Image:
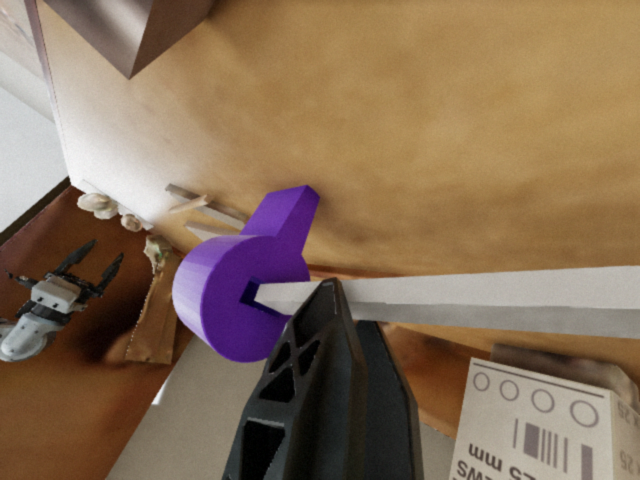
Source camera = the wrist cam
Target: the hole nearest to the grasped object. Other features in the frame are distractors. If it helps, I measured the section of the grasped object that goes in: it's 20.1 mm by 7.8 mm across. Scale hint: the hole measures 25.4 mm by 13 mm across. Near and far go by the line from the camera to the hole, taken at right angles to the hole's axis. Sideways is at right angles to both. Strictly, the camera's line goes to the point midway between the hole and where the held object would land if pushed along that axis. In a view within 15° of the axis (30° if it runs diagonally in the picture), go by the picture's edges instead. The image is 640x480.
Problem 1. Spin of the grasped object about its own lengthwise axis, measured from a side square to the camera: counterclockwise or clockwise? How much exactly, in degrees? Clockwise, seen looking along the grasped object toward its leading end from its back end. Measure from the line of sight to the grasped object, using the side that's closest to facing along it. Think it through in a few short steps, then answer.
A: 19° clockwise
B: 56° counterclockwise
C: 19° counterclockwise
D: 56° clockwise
Across its leading end, its midline runs from (269, 307) to (275, 292)
Square to the camera, that would run from (271, 308) to (273, 291)
So it's rolled about 19° clockwise
So: A
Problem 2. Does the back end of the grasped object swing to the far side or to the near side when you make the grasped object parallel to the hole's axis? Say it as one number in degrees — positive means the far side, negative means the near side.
-1
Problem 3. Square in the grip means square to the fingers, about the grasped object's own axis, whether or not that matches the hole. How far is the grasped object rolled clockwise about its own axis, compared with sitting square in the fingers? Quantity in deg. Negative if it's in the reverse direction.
-7
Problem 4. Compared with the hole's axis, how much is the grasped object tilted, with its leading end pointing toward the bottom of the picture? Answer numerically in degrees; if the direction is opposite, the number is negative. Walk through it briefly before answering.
Leading end at (272, 299)
50 mm back along its center line: (364, 301)
If it were straight, that would be at (358, 329)
The difference has a component of 28.5 px toward the top of the picture
At about 3.04 px/mm, that's 28.5 / 3.04 = 9.4 mm
Its back end leans asin(9.4 / 50) = 11° that way, so its leading end points toward the bottom of the picture
So: +11
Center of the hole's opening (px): (266, 297)
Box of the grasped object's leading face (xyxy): [253, 283, 289, 314]
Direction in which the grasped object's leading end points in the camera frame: [-0.76, 0.14, 0.63]
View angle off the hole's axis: 35°
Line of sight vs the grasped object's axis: 39°
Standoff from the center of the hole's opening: 5.1 mm
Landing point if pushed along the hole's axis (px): (266, 297)
